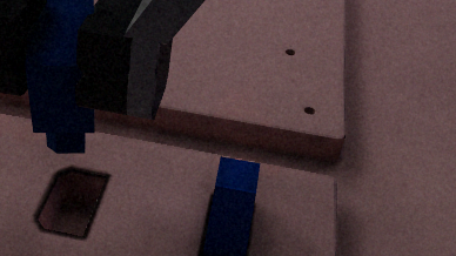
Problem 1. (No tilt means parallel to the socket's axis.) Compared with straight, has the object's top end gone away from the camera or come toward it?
Toward
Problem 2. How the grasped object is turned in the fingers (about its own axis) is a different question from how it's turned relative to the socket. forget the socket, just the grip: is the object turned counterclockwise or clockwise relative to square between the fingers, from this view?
counterclockwise
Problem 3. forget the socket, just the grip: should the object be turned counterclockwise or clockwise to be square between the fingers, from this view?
clockwise
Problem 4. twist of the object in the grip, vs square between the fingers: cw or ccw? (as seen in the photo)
ccw
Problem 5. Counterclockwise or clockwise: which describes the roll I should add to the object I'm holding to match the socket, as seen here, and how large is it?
Clockwise, 16°.
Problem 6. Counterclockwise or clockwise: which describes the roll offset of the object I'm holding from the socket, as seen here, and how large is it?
Counterclockwise, 16°.
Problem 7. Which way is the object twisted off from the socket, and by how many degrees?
Counterclockwise, 16°
